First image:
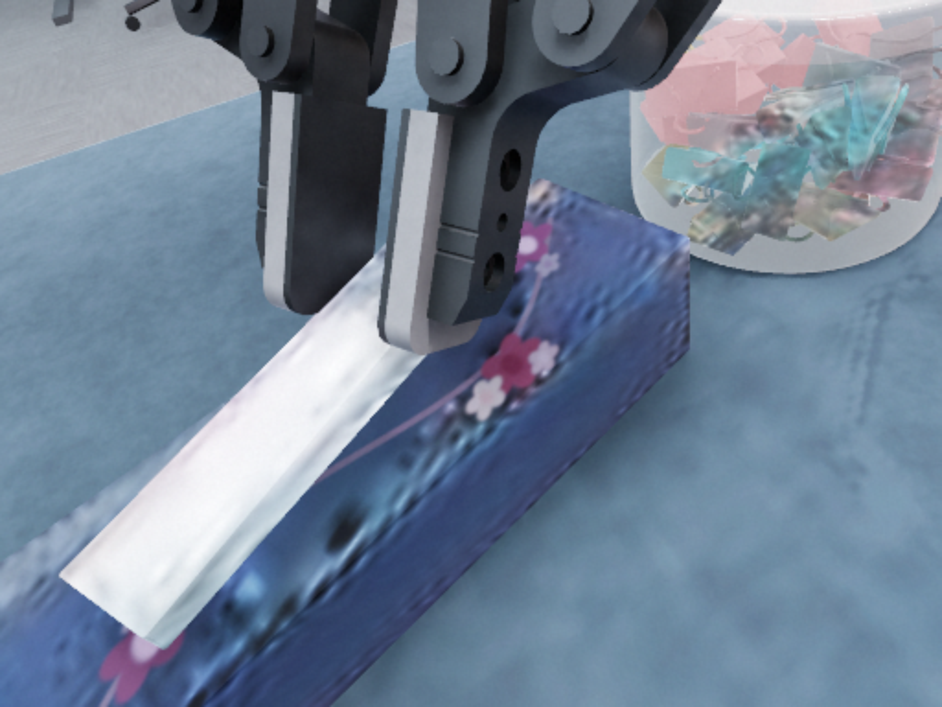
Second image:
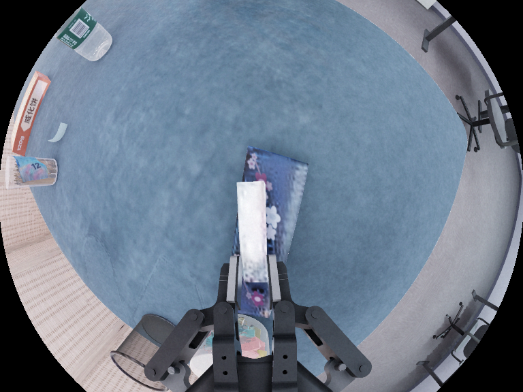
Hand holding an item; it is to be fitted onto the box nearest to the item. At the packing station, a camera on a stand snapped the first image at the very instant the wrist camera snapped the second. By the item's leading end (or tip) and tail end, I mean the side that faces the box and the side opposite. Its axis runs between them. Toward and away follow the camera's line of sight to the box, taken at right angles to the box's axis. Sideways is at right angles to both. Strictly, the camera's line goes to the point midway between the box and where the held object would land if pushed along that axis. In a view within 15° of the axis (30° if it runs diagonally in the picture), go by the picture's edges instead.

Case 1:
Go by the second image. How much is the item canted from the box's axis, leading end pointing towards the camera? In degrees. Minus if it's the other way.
-1
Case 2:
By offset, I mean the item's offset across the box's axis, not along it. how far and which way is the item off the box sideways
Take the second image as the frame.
6.4 mm left
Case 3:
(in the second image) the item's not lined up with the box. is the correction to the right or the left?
to the right
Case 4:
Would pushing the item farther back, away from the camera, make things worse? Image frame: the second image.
No
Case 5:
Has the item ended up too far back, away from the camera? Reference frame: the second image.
No
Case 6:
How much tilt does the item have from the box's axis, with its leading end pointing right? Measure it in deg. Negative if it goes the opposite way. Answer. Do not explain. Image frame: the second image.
-1
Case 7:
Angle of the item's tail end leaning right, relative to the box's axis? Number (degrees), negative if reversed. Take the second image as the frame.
+1
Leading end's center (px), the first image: (304, 425)
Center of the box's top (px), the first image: (365, 410)
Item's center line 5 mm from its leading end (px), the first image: (294, 406)
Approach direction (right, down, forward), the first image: [0.16, 0.69, 0.70]
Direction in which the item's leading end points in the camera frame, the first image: [0.18, 0.69, 0.70]
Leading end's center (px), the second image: (252, 233)
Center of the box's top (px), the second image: (259, 245)
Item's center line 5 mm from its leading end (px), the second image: (252, 234)
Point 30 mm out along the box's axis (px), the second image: (259, 259)
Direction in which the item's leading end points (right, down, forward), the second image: [-0.02, -0.06, 1.00]
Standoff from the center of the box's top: 16.3 mm
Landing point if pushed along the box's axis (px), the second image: (253, 228)
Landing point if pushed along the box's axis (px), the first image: (333, 479)
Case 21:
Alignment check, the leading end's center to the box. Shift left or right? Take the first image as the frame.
Right
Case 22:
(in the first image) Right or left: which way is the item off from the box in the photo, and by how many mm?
Left, 11.2 mm
